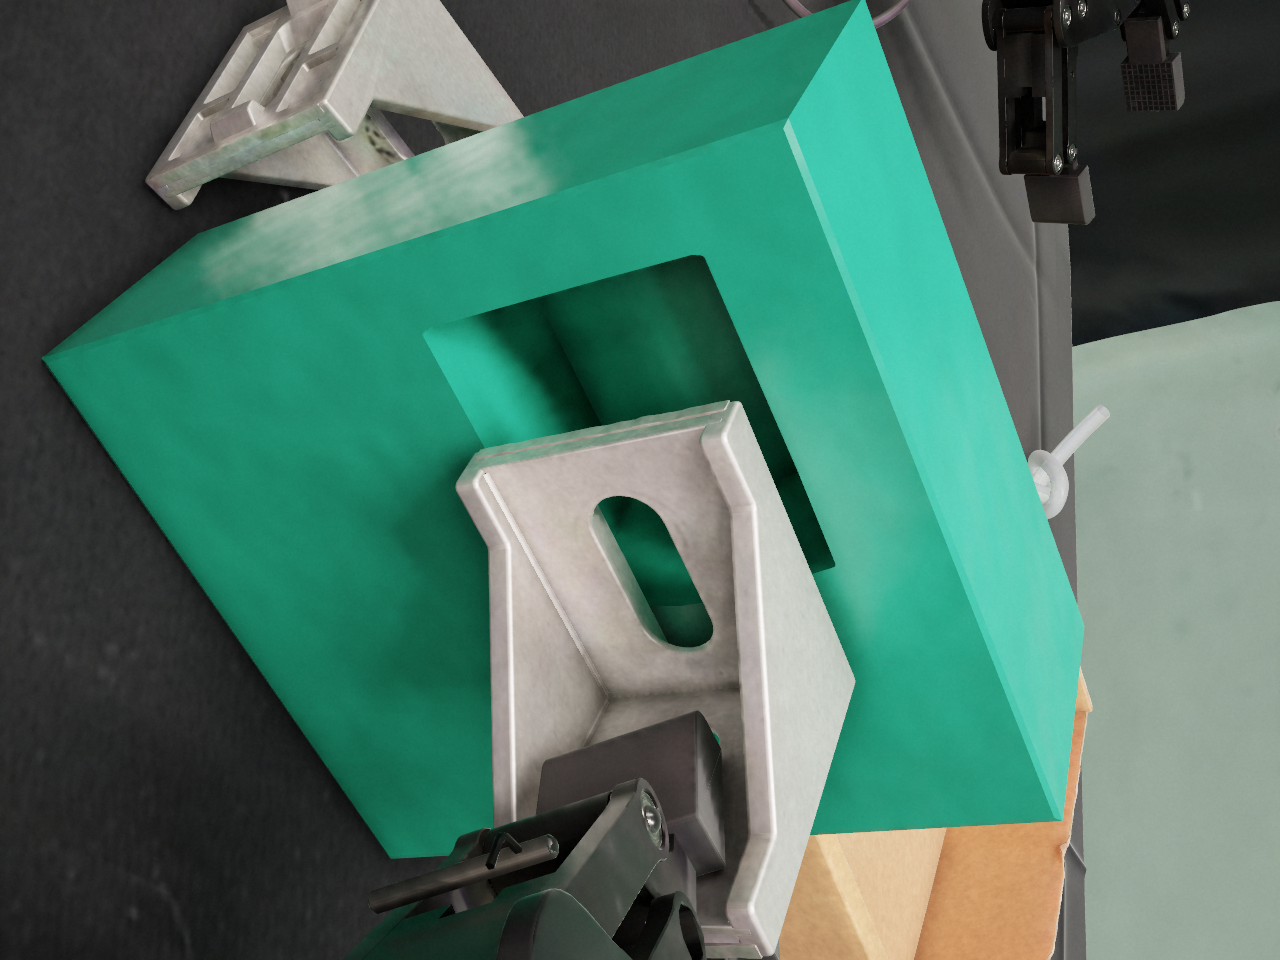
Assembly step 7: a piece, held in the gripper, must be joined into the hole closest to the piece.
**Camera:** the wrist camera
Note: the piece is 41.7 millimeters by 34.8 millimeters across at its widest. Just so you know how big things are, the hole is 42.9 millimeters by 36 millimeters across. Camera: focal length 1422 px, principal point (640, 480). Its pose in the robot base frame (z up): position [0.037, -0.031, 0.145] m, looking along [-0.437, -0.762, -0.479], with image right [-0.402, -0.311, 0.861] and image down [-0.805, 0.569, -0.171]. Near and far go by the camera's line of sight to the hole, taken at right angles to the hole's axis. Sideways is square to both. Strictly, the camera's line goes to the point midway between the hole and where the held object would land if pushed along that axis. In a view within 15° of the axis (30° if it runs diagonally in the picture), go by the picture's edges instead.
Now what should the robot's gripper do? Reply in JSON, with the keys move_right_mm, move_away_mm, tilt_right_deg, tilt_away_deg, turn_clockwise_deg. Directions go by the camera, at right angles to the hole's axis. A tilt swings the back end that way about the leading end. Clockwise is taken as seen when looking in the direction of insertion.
{"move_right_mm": -9.7, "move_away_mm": -10.1, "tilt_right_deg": 1, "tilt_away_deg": -1, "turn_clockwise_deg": 0}
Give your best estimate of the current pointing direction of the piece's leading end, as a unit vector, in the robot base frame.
[0.00, -1.00, 0.03]
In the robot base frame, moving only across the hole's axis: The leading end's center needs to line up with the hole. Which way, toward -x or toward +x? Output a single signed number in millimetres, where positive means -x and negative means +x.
-14
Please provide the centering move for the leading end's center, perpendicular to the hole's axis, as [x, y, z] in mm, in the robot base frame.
[14.0, 0.0, 0.5]
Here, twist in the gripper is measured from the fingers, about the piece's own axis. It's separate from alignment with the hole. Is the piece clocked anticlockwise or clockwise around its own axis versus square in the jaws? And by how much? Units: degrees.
0°
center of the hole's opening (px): (634, 456)
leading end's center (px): (676, 558)
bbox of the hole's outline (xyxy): [419, 251, 846, 620]
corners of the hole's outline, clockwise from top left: (419, 330), (701, 251), (846, 581), (580, 620)
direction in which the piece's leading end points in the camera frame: [0.33, -0.57, 0.75]
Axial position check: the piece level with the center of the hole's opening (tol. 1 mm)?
yes
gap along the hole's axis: 1 mm
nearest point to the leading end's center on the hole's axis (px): (631, 460)
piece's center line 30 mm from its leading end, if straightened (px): (590, 739)
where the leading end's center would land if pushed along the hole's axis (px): (678, 554)
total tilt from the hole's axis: 2°
